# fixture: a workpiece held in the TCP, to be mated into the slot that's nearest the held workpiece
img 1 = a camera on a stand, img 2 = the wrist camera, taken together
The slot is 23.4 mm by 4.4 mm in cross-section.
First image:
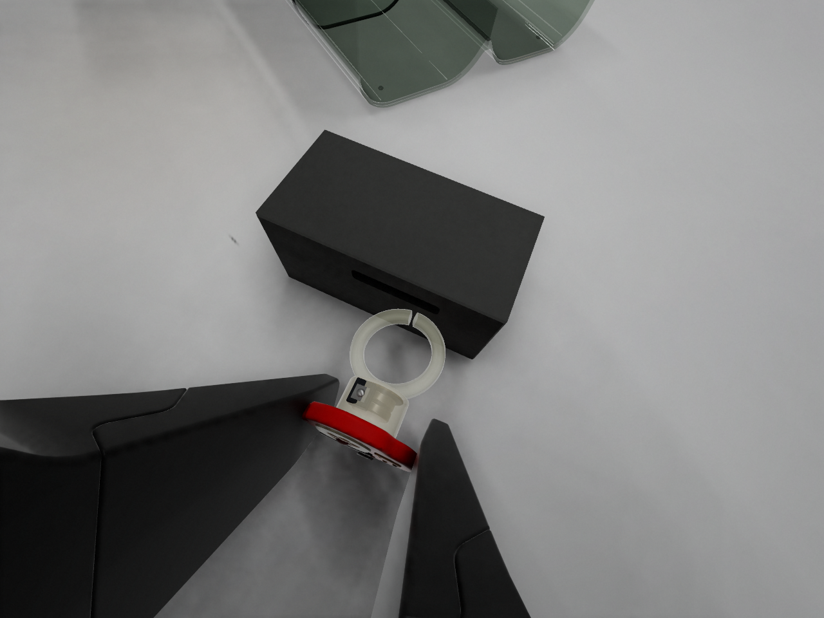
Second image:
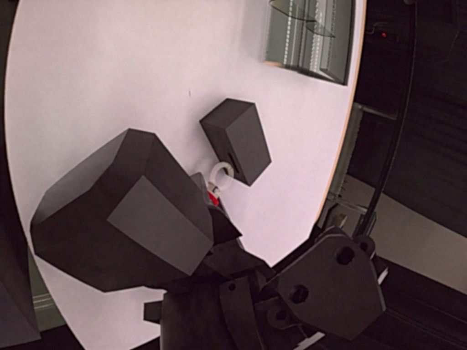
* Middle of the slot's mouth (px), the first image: [394, 292]
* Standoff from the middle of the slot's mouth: 0.4 mm

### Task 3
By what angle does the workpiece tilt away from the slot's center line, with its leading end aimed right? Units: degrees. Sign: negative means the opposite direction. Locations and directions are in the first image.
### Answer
-1
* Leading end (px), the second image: [230, 166]

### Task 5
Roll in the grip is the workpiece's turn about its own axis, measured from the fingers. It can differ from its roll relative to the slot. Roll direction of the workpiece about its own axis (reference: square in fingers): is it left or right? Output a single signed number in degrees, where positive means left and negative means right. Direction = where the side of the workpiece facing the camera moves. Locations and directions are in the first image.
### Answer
1
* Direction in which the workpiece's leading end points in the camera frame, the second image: [0.57, -0.74, 0.36]

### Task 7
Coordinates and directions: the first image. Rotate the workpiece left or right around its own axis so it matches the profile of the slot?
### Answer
Right

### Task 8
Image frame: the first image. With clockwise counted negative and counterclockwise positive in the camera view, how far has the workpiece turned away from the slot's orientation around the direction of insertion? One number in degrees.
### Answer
+8°
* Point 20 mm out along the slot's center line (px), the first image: [355, 365]
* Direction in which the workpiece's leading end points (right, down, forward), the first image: [0.37, -0.80, 0.47]
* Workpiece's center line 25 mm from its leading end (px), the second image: [211, 189]
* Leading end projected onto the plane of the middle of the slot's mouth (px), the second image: [230, 166]

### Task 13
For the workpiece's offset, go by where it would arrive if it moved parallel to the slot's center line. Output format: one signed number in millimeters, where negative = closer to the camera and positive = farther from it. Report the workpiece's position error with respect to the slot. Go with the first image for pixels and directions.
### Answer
5.1
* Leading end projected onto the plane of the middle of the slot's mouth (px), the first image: [415, 312]
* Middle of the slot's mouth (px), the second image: [233, 163]
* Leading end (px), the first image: [415, 313]
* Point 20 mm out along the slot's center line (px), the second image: [216, 181]

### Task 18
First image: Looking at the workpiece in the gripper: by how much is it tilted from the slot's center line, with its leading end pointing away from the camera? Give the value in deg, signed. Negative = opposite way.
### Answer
5
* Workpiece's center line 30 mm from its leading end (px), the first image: [363, 426]
